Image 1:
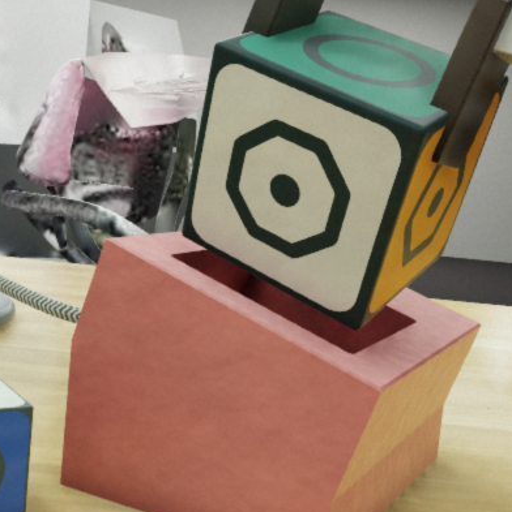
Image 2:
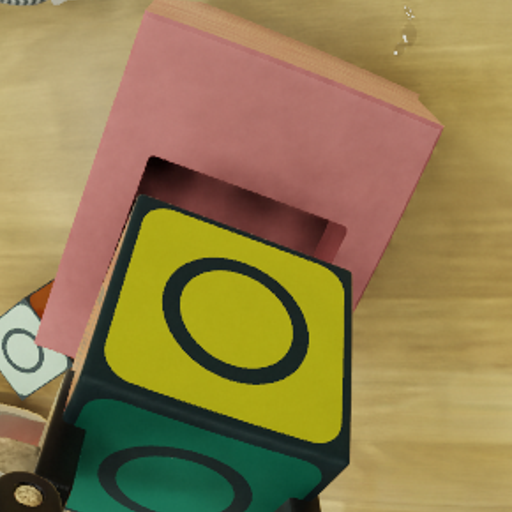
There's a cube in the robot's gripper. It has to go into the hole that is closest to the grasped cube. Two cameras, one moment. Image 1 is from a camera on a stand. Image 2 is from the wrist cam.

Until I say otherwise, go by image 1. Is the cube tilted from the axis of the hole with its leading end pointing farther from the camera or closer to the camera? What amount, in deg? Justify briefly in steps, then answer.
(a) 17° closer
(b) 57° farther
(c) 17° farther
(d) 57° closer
If it were straight, the cube would be seen about 77° from end-on
It's seen about 60° from end-on
Its tail end leans 77 - 60 = 17° closer to the camera, so its leading end points farther from the camera
Final answer: c
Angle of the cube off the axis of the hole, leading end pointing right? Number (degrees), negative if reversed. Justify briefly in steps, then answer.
Leading end at x=315, y=246
50 mm back along its center line: x=365, y=73
If it were straight, that would be at x=388, y=70
The difference has a component of 19.4 px left
At about 4.04 px/mm, that's 19.4 / 4.04 = 4.8 mm
Its tail end leans asin(4.8 / 50) = 6° that way, so its leading end points right
Final answer: 6
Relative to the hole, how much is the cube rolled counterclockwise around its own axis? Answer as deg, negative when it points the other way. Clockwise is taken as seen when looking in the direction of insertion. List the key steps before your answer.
Across its leading end, its midline runs from x=236, y=205 to x=403, y=292
Matched to the hole, that would run from x=235, y=206 to x=404, y=291
So it's rolled about 1° clockwise
Final answer: -1
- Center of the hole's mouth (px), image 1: x=300, y=290
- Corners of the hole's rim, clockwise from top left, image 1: x=168, y=254, x=261, y=242, x=418, y=321, x=352, y=355
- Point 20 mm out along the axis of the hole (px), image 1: x=327, y=223
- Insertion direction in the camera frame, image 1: [-0.34, 0.90, 0.26]
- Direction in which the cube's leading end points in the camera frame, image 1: [-0.18, 0.83, 0.52]
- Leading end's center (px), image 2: x=209, y=304
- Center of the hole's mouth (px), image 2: x=213, y=281
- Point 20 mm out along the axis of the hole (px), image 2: x=211, y=318
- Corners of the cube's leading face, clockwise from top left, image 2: x=139, y=189, x=355, y=270, x=265, y=394, x=83, y=331
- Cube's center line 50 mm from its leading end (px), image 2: x=176, y=472
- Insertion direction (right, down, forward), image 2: [0.12, -0.37, 0.92]
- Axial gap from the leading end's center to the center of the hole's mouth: 12.9 mm
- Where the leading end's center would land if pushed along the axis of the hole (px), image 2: x=211, y=281
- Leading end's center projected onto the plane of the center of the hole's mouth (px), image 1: x=298, y=289
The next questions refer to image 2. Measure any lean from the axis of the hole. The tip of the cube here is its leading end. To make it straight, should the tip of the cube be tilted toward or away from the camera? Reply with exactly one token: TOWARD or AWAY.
AWAY
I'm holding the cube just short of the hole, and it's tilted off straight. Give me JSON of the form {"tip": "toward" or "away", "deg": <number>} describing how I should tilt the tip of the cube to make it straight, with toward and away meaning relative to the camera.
{"tip": "away", "deg": 17}
